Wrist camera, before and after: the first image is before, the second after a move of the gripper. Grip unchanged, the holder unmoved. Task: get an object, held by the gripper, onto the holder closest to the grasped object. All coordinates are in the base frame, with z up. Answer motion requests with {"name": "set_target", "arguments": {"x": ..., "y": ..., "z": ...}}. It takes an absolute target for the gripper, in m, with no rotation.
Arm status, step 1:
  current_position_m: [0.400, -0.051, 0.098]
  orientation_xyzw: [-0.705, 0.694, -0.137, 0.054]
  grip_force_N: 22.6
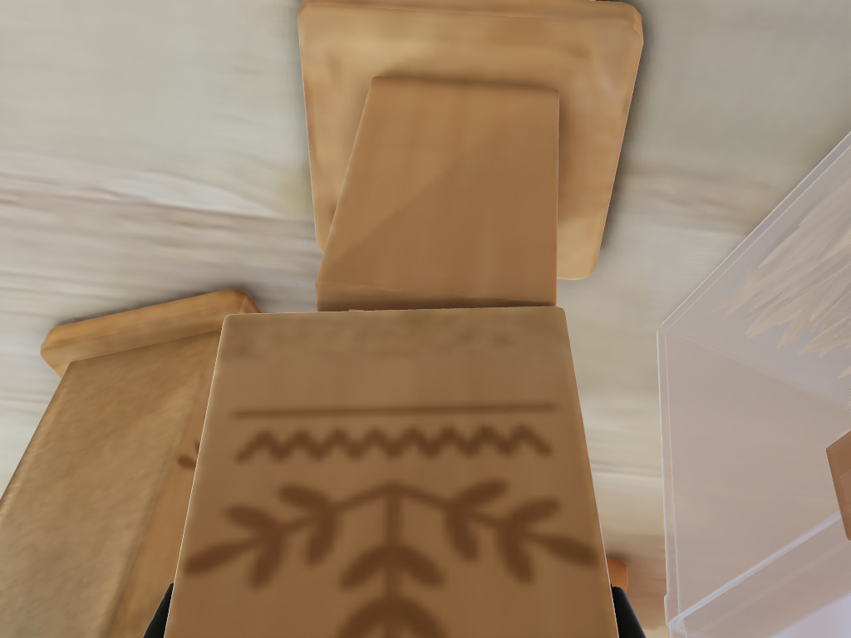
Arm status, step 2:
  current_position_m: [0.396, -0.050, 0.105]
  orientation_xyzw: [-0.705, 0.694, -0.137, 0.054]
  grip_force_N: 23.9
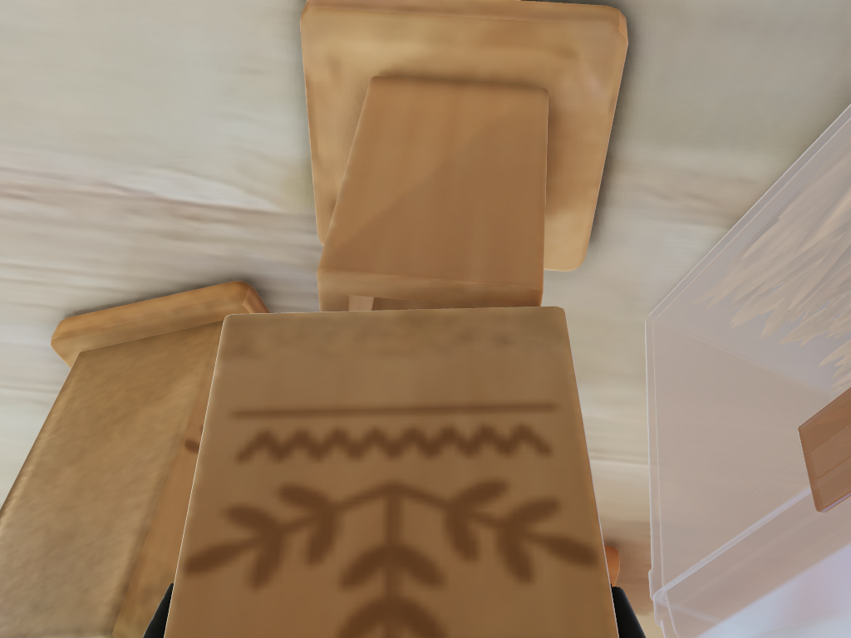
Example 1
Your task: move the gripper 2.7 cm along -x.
{"name": "set_target", "arguments": {"x": 0.369, "y": -0.050, "z": 0.105}}

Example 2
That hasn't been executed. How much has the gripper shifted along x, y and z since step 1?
[-0.004, 0.001, 0.007]

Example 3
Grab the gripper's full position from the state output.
[0.396, -0.050, 0.105]

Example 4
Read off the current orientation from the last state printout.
[-0.705, 0.694, -0.137, 0.054]
